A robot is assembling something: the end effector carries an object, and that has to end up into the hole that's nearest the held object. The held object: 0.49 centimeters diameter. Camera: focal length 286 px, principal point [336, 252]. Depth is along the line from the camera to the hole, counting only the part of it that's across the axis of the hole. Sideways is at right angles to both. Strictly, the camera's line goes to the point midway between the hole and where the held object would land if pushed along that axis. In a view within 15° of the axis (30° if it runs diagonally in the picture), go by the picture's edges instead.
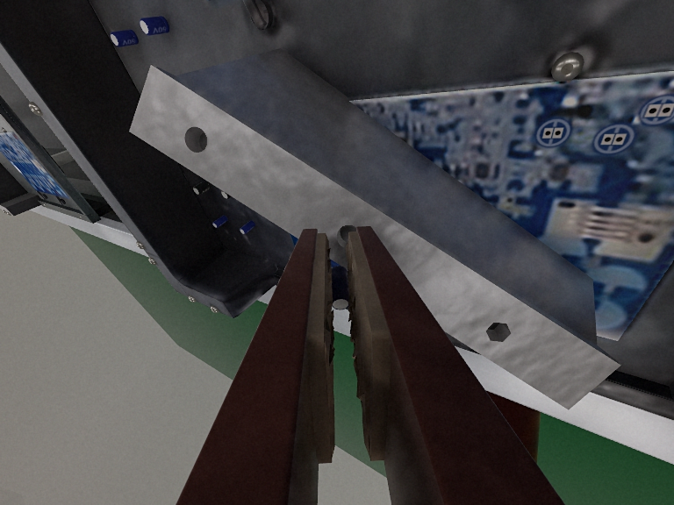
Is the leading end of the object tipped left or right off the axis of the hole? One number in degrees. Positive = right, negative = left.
-19.3

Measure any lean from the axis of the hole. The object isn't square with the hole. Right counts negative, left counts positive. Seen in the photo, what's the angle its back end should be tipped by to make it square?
19.3°

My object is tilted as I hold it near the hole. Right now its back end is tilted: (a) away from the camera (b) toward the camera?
a

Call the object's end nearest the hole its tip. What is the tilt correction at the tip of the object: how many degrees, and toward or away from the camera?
20.6° away from the camera

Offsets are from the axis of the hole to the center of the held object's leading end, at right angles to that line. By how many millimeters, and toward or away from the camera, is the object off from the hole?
8.1 mm away from the camera.

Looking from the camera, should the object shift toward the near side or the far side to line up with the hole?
Near side

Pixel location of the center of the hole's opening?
[348, 237]

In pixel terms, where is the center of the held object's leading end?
[338, 271]

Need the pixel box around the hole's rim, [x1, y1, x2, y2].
[336, 225, 360, 248]

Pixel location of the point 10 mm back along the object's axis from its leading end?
[340, 301]

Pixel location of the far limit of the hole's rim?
[343, 247]

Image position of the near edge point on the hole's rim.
[353, 226]

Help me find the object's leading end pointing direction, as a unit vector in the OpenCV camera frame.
[-0.04, -0.65, 0.75]

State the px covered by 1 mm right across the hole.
3.7

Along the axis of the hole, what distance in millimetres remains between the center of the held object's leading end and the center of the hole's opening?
Hard to tell when looking along the axis: probably 1 to 12 mm. A look from the side would help.
